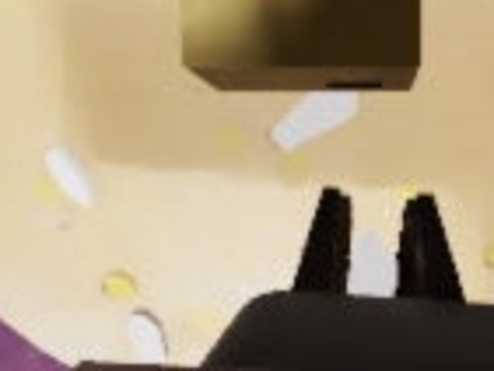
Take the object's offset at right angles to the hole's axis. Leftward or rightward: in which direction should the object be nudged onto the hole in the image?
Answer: Leftward
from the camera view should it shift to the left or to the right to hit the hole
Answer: to the left
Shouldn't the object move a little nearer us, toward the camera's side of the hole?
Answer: No
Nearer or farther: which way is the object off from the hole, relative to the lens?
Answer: Nearer
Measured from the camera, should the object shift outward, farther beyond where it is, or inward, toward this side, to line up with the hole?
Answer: Outward
